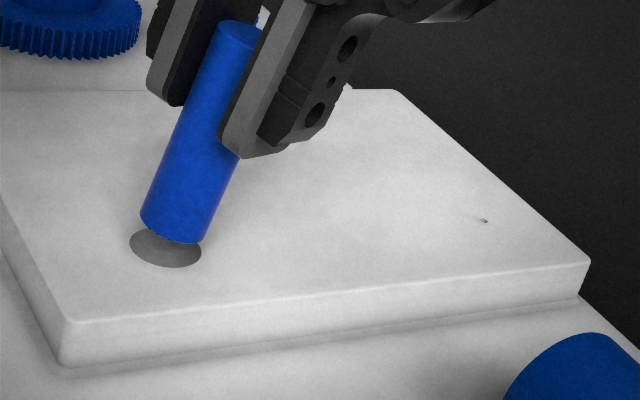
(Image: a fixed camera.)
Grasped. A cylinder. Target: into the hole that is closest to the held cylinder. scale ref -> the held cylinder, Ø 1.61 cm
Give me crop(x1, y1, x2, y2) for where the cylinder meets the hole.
crop(0, 0, 390, 390)
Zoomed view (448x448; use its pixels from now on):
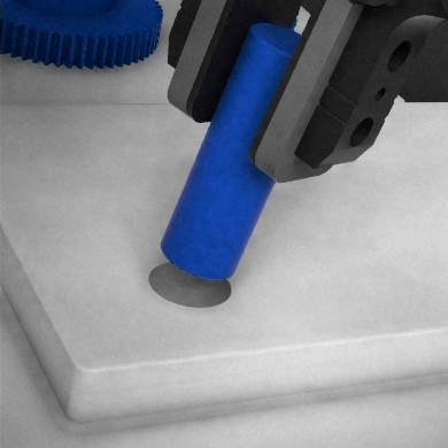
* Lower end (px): [197, 258]
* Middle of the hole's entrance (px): [190, 283]
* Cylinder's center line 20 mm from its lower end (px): [233, 174]
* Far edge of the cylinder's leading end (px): [200, 240]
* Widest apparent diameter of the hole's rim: 83 px
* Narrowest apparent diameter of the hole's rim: 44 px
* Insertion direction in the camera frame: [-0.24, 0.85, 0.47]
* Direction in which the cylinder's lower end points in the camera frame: [-0.41, 0.83, 0.38]
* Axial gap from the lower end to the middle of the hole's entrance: 6 mm
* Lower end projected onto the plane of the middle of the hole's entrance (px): [192, 284]

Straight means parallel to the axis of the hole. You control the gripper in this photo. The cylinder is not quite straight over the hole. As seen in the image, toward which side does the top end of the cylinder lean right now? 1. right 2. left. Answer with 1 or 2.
1

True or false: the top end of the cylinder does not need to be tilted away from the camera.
True

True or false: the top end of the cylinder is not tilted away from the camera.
False

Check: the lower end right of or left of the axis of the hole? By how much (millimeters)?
0 mm
